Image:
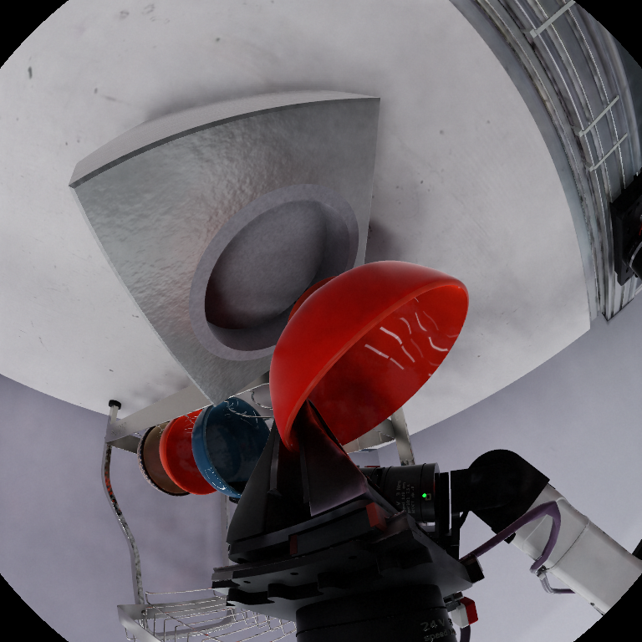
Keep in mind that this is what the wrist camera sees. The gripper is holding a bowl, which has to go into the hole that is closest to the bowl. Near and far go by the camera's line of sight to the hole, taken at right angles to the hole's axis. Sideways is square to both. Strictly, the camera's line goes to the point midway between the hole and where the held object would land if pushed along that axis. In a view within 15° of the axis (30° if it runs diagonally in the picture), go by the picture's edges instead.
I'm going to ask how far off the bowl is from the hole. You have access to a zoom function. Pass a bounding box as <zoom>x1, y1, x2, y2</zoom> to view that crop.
<zoom>110, 140, 440, 470</zoom>
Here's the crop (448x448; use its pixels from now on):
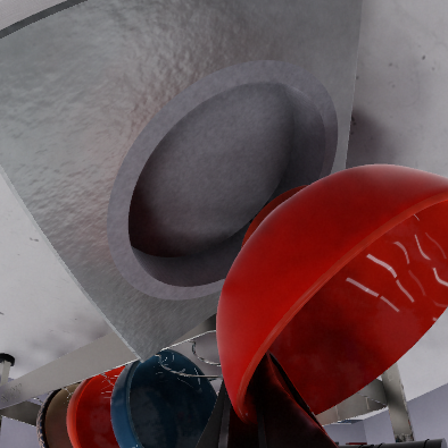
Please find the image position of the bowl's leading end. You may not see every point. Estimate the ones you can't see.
(291, 233)
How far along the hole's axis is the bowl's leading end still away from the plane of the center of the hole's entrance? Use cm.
0.77 cm
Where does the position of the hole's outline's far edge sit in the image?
(284, 234)
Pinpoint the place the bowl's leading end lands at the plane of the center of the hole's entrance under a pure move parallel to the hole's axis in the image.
(279, 223)
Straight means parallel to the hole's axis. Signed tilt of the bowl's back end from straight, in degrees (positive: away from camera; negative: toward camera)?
-8°
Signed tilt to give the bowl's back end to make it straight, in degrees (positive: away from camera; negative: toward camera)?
+8°
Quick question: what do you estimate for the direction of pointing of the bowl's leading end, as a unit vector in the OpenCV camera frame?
[-0.54, -0.60, 0.59]
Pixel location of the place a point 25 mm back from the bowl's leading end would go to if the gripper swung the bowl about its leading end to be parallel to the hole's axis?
(332, 270)
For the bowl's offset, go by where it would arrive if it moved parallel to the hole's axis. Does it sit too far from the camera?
Yes.
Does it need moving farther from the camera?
No.
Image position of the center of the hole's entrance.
(239, 195)
